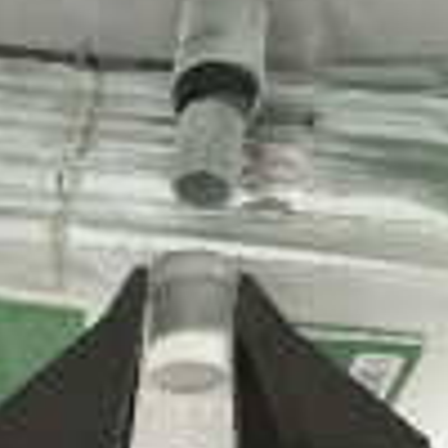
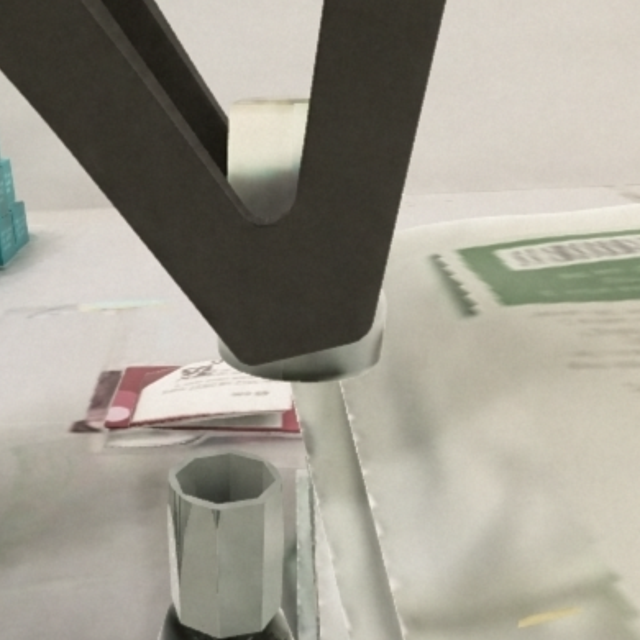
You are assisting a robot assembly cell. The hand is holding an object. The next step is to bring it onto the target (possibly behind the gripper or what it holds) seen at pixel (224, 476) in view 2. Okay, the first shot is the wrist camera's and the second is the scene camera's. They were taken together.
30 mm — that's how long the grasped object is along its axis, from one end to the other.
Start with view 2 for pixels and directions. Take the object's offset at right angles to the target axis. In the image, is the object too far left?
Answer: No
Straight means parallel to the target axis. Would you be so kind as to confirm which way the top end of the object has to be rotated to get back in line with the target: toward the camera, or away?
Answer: Toward
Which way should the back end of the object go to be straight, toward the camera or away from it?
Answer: Toward the camera, by 2°.
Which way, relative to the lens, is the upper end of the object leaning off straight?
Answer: Away from the lens
